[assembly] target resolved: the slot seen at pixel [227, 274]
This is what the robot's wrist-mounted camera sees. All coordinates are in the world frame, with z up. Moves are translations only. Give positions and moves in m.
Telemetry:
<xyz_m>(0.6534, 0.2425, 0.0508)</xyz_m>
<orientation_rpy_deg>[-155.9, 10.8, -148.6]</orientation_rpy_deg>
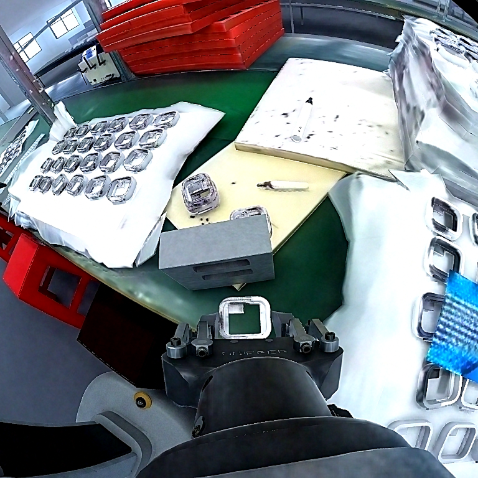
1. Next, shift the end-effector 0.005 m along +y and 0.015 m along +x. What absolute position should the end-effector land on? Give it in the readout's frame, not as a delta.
(0.6684, 0.2475, 0.0508)
